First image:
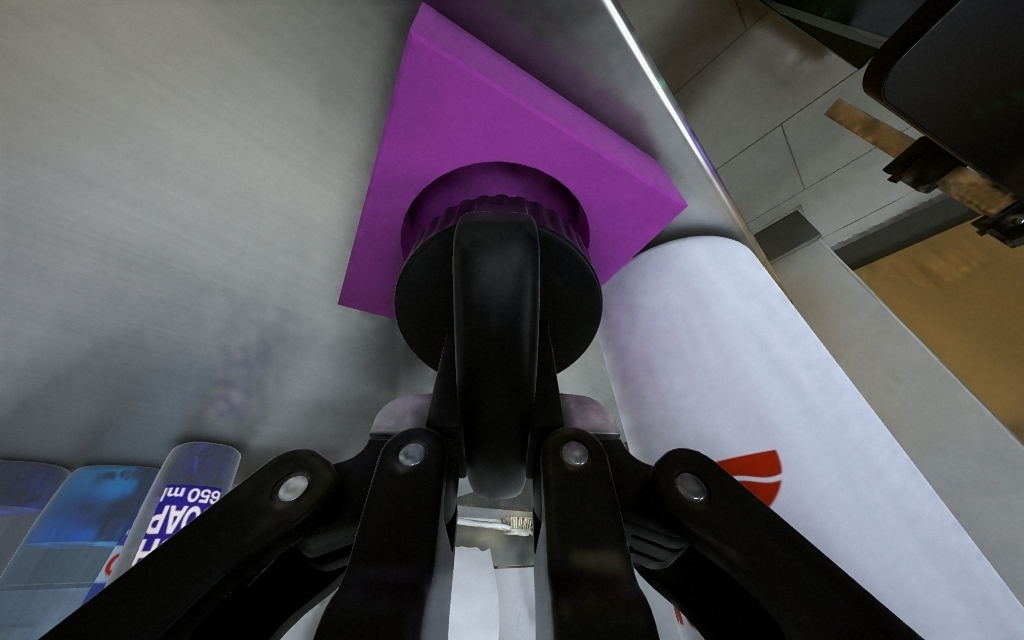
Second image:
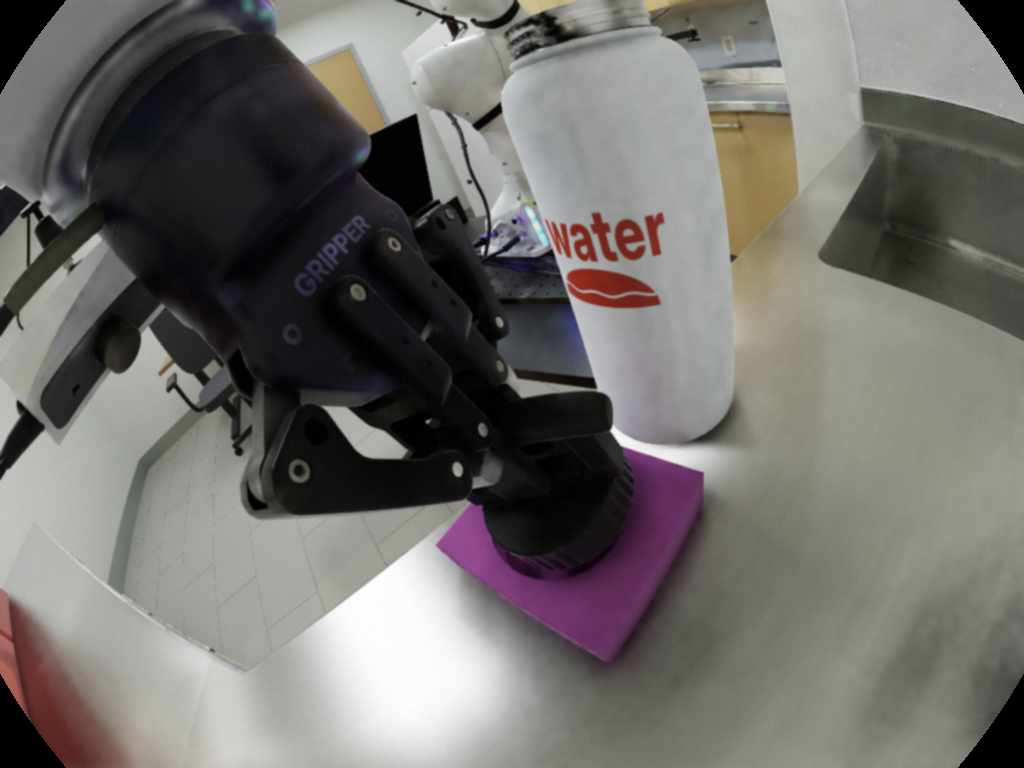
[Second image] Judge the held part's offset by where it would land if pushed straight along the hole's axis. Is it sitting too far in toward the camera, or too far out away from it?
Too far in toward the camera
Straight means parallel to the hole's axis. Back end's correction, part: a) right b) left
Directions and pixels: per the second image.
a
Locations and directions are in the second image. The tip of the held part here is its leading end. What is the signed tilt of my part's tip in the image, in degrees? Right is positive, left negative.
15°
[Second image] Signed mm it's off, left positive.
-7.5 mm
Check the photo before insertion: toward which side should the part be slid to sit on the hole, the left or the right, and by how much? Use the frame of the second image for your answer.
The left, 7.5 mm
